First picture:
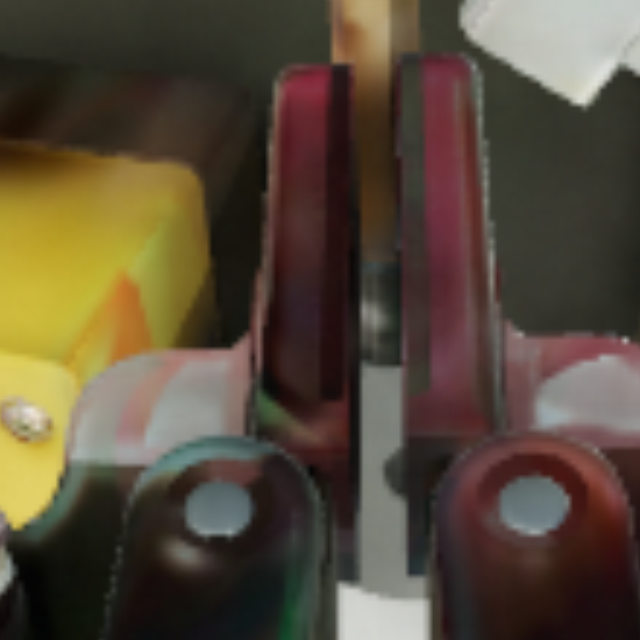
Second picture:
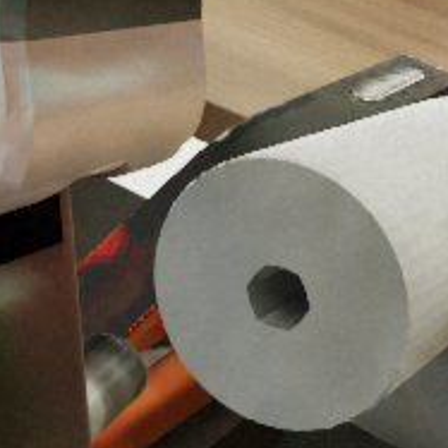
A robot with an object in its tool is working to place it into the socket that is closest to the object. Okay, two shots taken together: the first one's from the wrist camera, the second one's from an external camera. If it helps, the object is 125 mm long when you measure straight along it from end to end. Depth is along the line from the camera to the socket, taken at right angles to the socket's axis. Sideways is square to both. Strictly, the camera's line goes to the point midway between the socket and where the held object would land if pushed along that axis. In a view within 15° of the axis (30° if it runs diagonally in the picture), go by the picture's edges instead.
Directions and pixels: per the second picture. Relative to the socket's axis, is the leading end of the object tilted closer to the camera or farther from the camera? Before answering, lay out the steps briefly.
If it were straight, the object would be seen about 44° from end-on
It's seen about 52° from end-on
Its tail end leans 52 - 44 = 8° farther from the camera, so its leading end points closer to the camera
So: Closer
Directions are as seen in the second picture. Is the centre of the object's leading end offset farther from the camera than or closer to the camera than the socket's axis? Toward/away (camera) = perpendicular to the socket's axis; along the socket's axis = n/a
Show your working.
The second picture: leading end at (117, 362), socket at (278, 297)
The first picture: leading end at (387, 349), socket at (418, 472)
Let g be the gap along the axis, d the offset away from the second picture's camera, and s the offset downward in the second picture
s ≈ -1.7 mm
In the second picture it looks 14.1 mm out along the axis: 0.59 g + 0.81 d + 0.01 s = 14.1
In the first picture it looks -3.0 mm across the axis (right is positive): 0.84 d - 0.54 s = -3.0
Solving: g = 30.3 mm, d = -4.7 mm
So: Closer
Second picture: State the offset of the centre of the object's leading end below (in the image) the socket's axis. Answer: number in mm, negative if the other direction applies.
-1.7
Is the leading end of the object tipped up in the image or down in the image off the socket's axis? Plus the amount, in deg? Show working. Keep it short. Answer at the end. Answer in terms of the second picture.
Leading end at (117, 362)
10 mm back along its center line: (36, 434)
If it were straight, that would be at (29, 406)
The difference has a component of 27.5 px down in the image
At about 12.82 px/mm, that's 27.5 / 12.82 = 2.1 mm
Its tail end leans asin(2.1 / 10) = 12° that way, so its leading end points up in the image
So: Up, 12 degrees
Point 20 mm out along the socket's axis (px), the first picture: (419, 373)
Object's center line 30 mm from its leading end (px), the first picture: (377, 79)
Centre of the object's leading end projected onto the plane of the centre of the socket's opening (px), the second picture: (301, 268)
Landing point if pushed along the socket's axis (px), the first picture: (390, 502)
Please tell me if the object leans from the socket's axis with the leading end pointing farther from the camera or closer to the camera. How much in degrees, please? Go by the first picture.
Closer, 14 degrees
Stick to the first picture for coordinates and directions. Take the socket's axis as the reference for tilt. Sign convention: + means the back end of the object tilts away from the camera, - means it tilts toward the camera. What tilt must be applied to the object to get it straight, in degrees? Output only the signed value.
-14
